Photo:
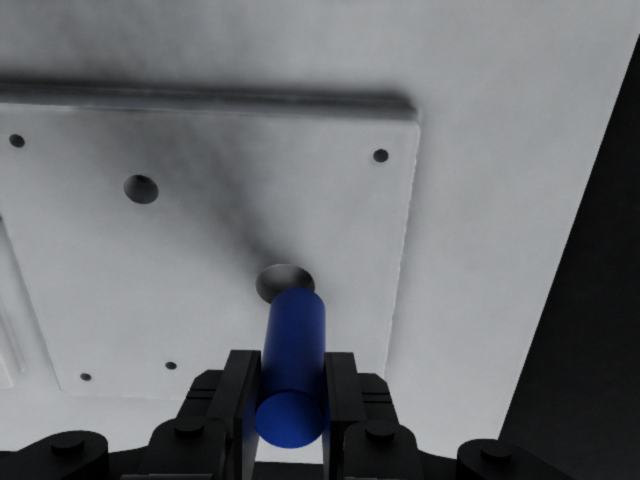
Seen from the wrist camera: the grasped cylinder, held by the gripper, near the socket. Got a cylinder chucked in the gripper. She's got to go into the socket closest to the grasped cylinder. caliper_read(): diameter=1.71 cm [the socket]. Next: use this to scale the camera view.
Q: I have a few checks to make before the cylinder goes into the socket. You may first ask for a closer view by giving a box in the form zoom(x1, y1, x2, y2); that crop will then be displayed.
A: zoom(30, 100, 410, 480)
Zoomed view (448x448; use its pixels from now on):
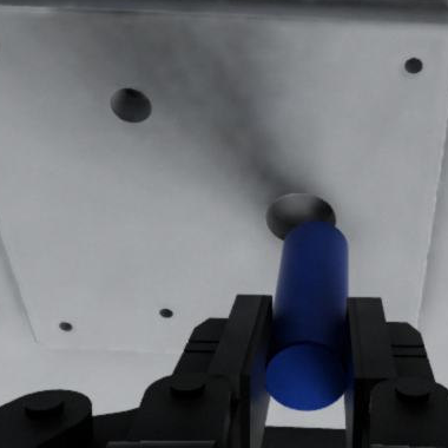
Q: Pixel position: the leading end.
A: (315, 249)
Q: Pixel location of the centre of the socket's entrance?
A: (300, 220)
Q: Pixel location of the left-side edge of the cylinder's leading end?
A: (282, 246)
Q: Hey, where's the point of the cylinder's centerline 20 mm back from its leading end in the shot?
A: (312, 293)
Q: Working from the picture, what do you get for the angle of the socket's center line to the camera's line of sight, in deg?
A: 43
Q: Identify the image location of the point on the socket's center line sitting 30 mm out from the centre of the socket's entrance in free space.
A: (291, 313)
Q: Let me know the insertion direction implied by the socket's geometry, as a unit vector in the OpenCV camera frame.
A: [0.02, -0.62, 0.78]
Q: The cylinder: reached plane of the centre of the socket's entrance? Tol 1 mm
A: no
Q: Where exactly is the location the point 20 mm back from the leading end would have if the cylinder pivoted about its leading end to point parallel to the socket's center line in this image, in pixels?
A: (311, 312)
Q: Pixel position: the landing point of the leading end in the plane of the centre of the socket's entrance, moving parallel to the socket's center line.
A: (316, 231)
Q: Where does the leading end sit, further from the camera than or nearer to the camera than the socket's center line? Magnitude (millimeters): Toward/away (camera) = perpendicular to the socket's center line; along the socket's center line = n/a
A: 3.3 mm further
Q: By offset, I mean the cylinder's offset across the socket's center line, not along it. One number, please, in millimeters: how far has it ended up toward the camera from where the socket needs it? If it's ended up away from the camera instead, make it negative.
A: -3.3 mm
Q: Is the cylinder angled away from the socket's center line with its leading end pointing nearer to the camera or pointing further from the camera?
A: further
